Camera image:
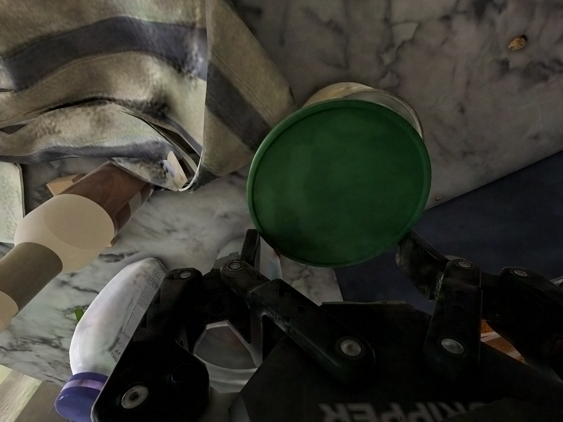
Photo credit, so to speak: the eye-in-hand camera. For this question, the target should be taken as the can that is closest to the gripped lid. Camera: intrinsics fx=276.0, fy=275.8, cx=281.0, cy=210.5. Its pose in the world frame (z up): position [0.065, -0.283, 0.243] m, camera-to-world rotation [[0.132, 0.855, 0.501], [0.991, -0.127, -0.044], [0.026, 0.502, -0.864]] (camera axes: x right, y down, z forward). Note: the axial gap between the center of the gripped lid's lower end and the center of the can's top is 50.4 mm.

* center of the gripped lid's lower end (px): (335, 191)
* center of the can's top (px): (360, 157)
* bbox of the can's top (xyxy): [298, 88, 424, 212]
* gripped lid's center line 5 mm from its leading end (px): (337, 196)
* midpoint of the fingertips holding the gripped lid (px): (326, 236)
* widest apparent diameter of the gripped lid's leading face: 181 px
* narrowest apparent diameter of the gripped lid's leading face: 158 px
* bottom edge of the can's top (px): (352, 212)
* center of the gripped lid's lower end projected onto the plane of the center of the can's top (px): (321, 159)
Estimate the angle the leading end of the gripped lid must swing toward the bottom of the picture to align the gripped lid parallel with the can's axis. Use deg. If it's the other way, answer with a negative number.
-1
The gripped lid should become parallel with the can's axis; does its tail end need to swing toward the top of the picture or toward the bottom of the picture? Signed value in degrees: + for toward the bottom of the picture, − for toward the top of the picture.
1
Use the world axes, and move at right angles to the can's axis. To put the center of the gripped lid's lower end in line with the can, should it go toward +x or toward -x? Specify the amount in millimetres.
+x, 3 mm
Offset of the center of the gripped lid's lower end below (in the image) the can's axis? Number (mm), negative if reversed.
1
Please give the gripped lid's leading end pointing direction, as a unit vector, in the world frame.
[0.01, 0.01, -1.00]
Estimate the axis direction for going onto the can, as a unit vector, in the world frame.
[0.00, 0.00, -1.00]
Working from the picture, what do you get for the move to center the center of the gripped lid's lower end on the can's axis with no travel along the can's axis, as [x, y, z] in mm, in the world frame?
[2.7, 26.8, 0.0]
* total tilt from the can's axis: 1°
